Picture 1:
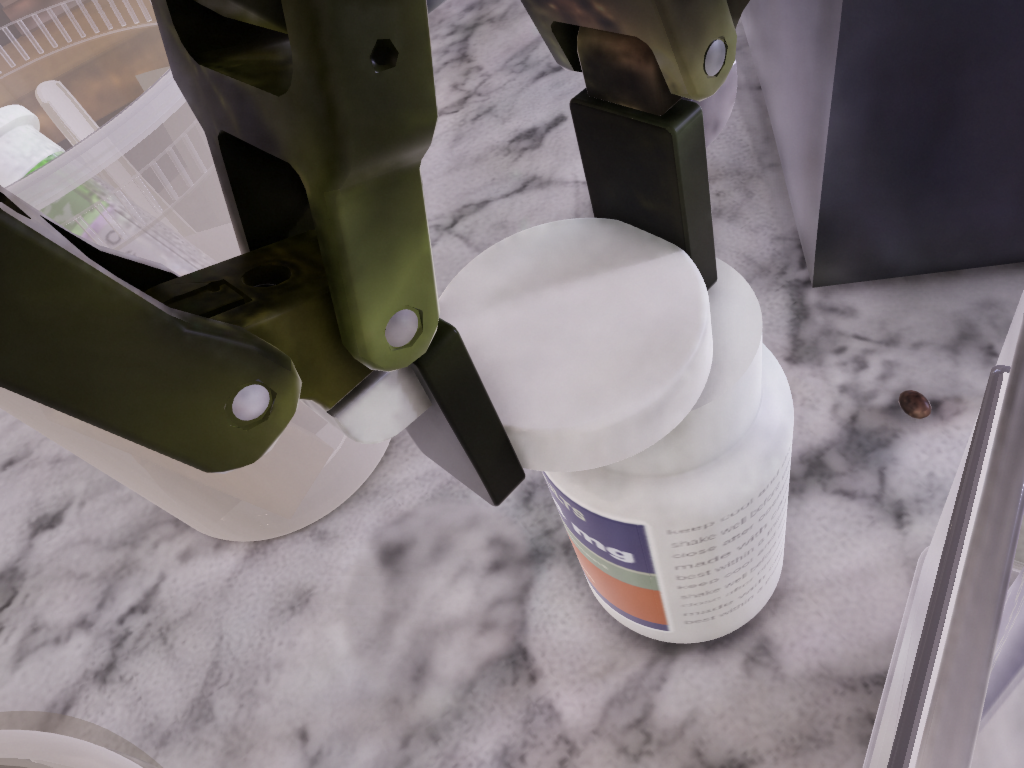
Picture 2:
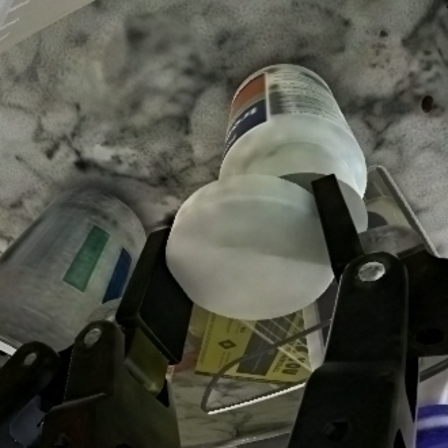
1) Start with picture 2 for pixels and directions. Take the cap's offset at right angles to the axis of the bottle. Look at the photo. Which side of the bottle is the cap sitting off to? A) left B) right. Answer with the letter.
A
